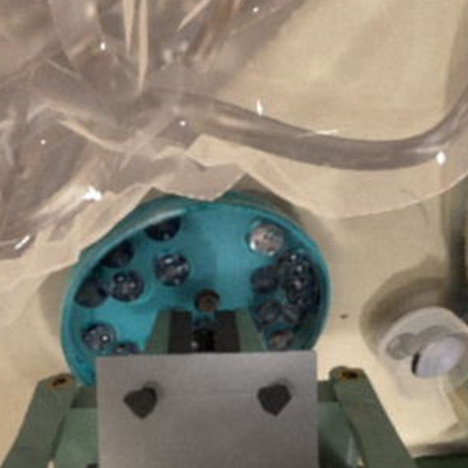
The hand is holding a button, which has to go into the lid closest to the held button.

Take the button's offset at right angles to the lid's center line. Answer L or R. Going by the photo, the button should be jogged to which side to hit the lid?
R
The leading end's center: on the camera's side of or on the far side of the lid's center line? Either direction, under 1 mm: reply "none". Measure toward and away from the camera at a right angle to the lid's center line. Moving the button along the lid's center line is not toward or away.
none
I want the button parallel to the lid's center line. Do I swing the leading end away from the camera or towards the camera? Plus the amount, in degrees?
Towards, 12.7°
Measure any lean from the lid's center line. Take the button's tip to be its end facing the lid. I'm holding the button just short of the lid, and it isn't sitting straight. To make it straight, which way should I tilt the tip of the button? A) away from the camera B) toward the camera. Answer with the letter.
B
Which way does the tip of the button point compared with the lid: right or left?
Right
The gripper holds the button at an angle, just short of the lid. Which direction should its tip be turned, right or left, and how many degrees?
Left, 9.0 degrees
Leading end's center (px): (203, 341)
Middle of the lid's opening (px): (202, 331)
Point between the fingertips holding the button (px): (203, 339)
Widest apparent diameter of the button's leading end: 36 px
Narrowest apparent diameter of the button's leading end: 30 px
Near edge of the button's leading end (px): (198, 327)
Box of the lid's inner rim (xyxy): [66, 211, 326, 418]
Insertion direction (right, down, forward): [-0.23, -0.66, 0.71]
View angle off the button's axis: 32.5°
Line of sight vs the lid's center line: 42.9°
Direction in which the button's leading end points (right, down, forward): [-0.03, -0.54, 0.84]
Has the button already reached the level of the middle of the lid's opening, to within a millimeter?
No
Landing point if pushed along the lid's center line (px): (200, 332)
